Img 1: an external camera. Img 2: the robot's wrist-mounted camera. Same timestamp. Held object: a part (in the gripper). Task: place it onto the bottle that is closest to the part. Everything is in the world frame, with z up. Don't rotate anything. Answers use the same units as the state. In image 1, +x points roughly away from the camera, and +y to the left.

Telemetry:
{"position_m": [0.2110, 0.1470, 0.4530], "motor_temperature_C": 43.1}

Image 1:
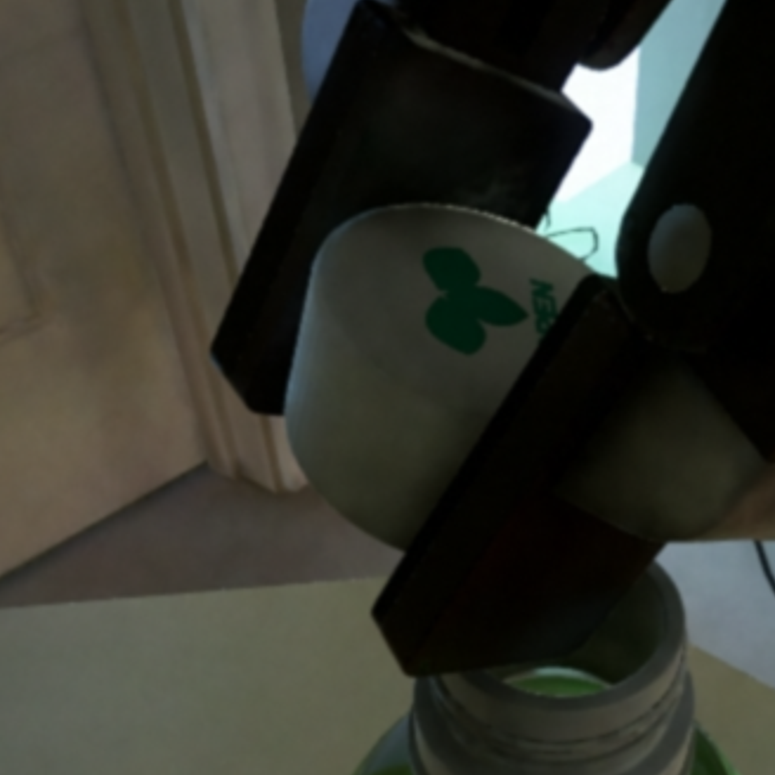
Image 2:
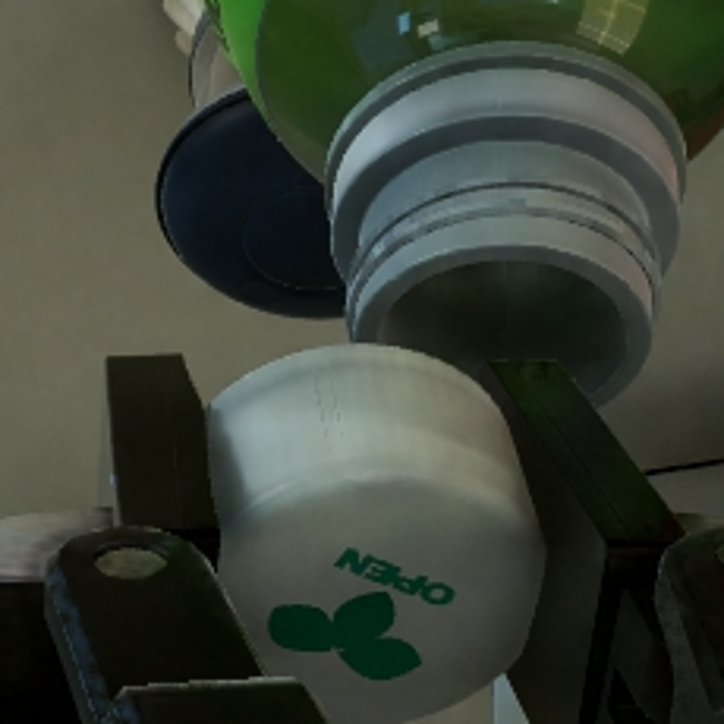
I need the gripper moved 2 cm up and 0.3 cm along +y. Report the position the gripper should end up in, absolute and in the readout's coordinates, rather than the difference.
[0.2110, 0.1500, 0.4730]
